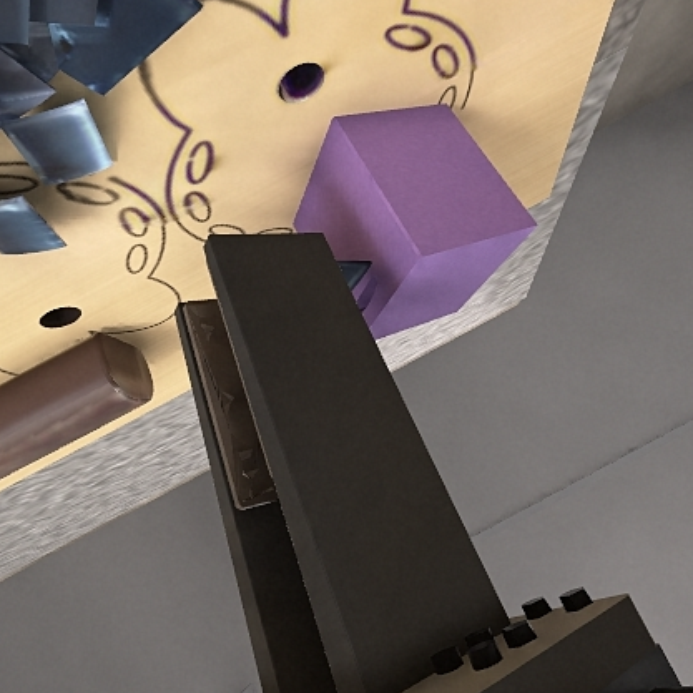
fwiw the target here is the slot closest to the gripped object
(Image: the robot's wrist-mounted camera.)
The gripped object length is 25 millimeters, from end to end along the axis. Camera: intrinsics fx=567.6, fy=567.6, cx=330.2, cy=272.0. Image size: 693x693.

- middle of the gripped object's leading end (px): (357, 281)
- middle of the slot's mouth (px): (364, 300)
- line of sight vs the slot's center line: 60°
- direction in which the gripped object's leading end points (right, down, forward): [0.87, 0.00, 0.49]
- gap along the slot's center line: 1.2 mm
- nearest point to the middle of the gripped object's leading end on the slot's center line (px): (359, 301)
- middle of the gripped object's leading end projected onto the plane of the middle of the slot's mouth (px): (361, 280)
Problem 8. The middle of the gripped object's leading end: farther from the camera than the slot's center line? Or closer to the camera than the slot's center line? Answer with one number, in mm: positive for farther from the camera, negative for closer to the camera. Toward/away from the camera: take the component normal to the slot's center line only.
-1.6
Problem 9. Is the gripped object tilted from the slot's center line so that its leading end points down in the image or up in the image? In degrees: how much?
13° down
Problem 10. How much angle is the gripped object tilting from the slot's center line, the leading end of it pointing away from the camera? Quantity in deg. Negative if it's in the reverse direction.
3
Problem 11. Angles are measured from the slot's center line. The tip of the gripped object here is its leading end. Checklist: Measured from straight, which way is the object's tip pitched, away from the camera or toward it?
The tip is pitched 3° away from the camera.
